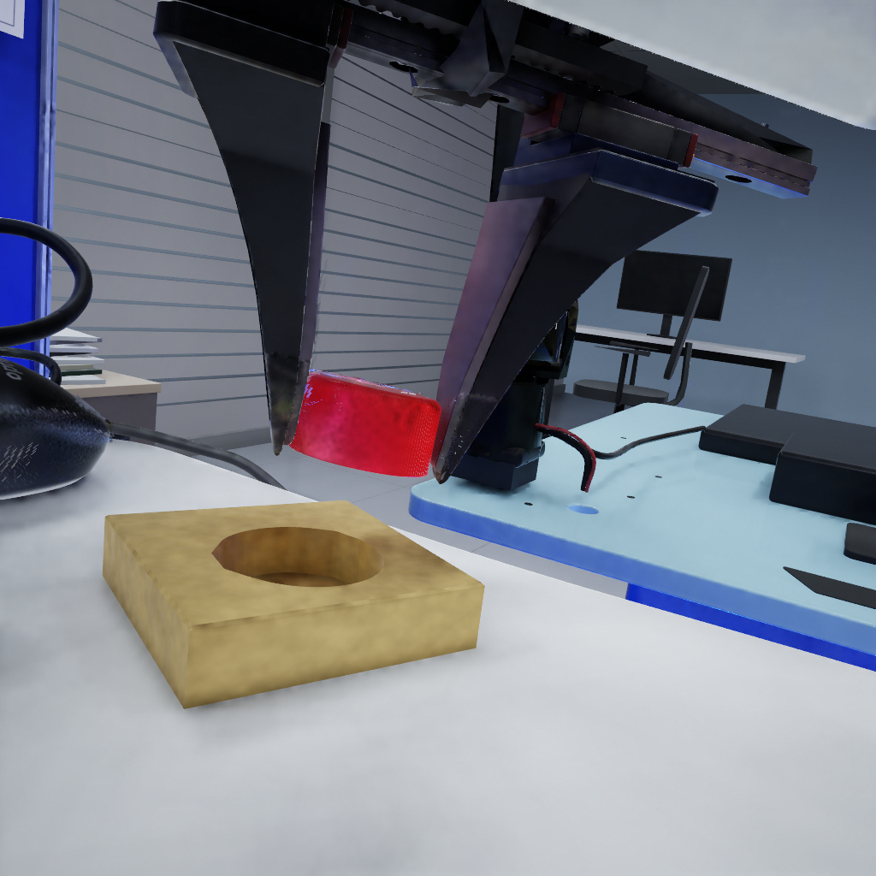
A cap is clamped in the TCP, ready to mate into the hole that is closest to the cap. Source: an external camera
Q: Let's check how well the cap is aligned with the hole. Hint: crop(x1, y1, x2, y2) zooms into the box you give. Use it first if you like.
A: crop(130, 270, 550, 690)
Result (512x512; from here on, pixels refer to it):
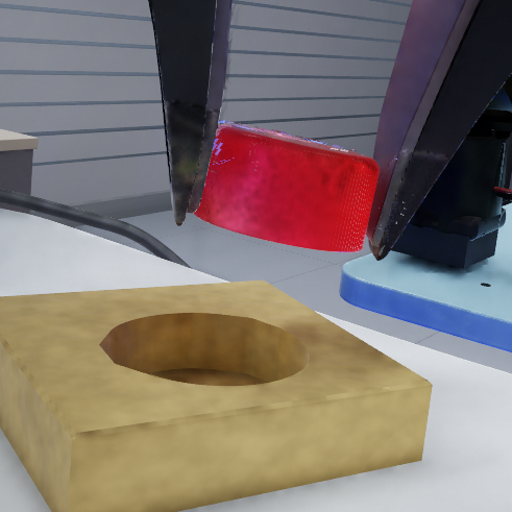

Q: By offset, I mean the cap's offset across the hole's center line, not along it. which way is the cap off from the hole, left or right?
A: right

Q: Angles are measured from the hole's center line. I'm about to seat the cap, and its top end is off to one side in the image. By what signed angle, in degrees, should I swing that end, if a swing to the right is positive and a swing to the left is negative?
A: -7°

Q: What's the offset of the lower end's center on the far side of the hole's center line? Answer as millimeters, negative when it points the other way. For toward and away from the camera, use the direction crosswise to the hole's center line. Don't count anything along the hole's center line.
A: 14

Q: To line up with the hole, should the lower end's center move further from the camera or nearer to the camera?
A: nearer

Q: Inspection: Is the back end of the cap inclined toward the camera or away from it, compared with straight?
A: The back end is inclined 5° away from the camera.

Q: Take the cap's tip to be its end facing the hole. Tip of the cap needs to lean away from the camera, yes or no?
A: Yes

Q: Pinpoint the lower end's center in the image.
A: (273, 234)

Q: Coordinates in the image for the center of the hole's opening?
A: (207, 345)

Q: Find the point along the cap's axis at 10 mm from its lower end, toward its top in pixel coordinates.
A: (284, 182)

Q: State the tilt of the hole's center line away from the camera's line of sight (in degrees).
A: 70

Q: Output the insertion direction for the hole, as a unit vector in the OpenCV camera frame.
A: [-0.12, 0.97, 0.19]

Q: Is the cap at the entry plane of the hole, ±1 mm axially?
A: no

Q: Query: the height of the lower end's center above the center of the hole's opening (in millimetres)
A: 17

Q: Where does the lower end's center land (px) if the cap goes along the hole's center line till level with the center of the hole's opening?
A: (263, 324)

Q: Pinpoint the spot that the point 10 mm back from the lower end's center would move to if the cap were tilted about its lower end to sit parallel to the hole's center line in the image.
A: (278, 181)

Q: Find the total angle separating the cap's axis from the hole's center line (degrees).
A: 8
